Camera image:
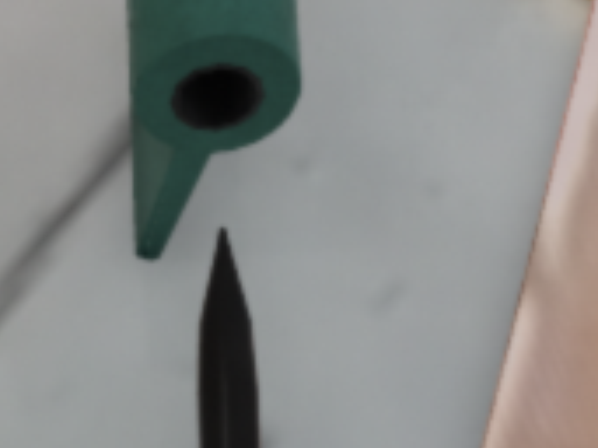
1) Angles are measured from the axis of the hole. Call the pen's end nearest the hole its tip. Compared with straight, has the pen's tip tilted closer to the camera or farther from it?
Closer to the camera.
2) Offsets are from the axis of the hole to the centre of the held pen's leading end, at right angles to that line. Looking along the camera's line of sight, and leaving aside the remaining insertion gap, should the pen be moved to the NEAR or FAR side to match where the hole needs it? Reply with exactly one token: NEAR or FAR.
FAR
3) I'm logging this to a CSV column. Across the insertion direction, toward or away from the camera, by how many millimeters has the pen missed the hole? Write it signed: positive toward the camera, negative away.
1.7
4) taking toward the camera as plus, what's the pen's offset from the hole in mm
+1.7 mm
